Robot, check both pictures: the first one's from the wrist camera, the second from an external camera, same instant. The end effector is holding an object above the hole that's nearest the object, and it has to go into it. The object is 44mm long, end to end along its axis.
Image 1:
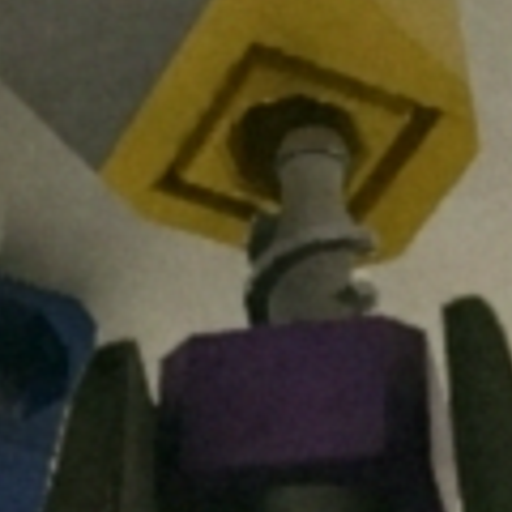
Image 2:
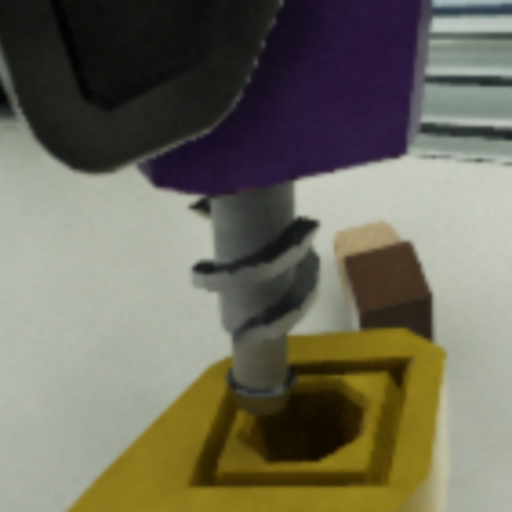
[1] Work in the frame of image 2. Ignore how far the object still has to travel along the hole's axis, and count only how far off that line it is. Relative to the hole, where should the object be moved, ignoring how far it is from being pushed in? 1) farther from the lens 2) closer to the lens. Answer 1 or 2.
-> 2
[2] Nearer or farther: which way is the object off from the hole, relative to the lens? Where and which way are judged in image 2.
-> Farther
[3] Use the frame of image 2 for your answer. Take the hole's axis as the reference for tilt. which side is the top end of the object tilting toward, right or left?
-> right
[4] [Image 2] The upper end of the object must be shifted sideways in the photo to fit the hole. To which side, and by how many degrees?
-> Left, 11°
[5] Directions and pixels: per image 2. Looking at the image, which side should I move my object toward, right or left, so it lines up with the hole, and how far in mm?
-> Right, 3.8 mm
